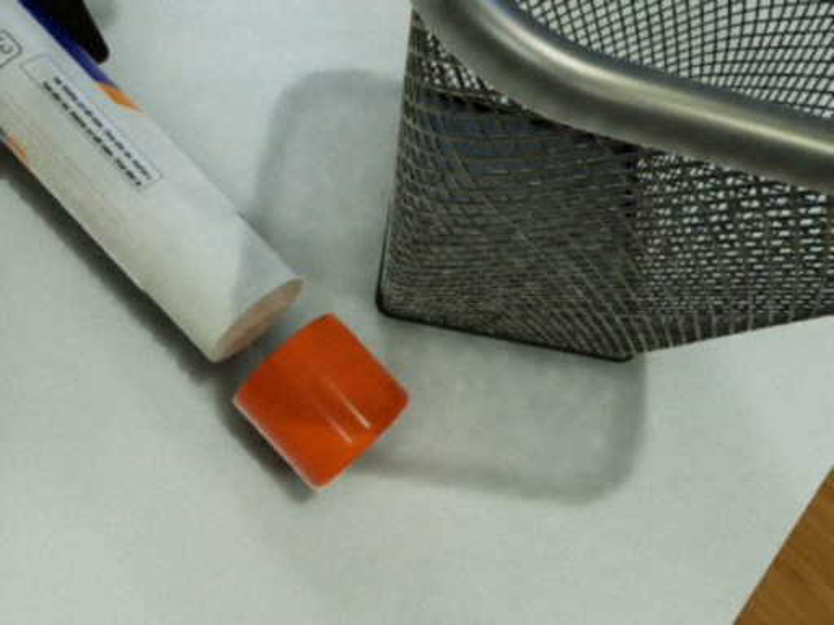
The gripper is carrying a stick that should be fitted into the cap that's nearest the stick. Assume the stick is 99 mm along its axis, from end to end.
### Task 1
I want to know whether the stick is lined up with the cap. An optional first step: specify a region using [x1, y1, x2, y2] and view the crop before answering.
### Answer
[0, 30, 500, 530]
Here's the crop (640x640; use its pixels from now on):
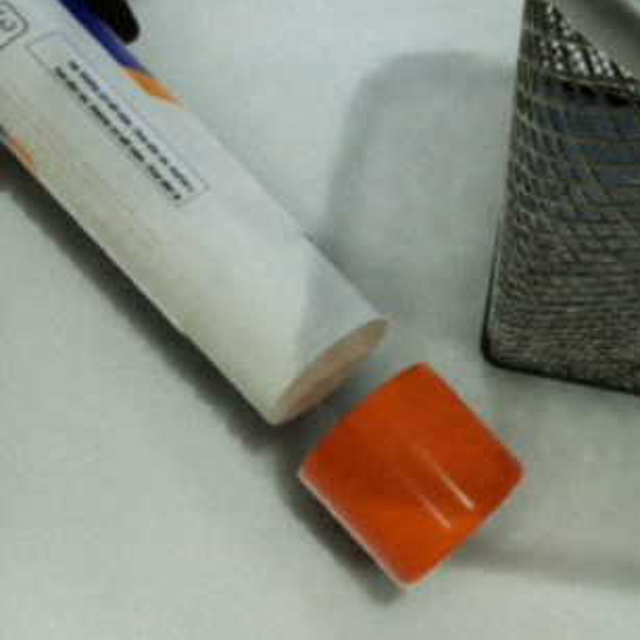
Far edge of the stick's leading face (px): (340, 383)
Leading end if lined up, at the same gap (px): (325, 377)
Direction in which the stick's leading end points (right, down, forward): [0.69, 0.72, -0.07]
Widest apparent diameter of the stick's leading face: 155 px
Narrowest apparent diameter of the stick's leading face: 35 px
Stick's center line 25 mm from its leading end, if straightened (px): (228, 263)
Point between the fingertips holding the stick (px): (30, 66)
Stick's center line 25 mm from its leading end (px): (227, 263)
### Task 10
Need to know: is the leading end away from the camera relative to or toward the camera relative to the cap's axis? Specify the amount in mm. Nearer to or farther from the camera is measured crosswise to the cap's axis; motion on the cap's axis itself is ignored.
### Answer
1 mm toward
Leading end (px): (329, 371)
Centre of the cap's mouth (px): (364, 418)
